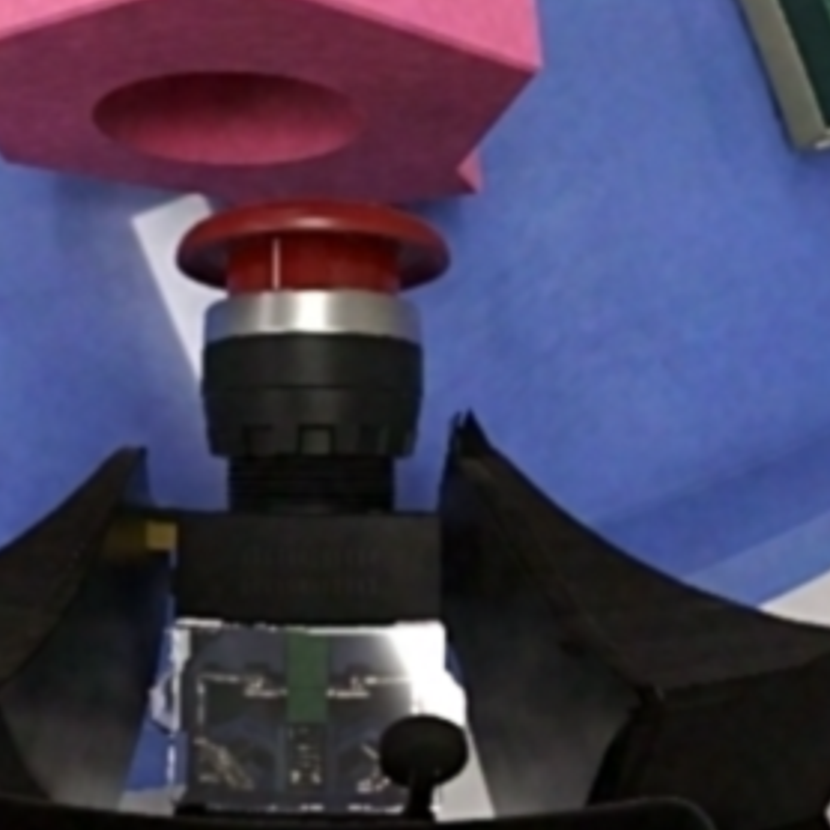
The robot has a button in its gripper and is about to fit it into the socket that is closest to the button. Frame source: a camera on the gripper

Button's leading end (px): [312, 226]
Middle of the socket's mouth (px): [229, 124]
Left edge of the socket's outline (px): [93, 123]
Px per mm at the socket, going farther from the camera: 2.3
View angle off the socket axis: 70.7°
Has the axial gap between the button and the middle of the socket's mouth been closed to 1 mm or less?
No
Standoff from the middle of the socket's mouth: 1.6 cm
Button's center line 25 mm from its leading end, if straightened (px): [313, 409]
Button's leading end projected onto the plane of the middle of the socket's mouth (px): [312, 118]
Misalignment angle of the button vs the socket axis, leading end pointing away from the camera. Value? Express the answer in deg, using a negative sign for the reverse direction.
5.1
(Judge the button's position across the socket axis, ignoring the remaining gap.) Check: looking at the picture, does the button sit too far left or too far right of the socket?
Too far right
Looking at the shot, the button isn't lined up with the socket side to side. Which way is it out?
Right
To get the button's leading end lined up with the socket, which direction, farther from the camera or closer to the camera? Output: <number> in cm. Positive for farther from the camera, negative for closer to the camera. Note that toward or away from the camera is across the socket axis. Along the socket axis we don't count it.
0.3
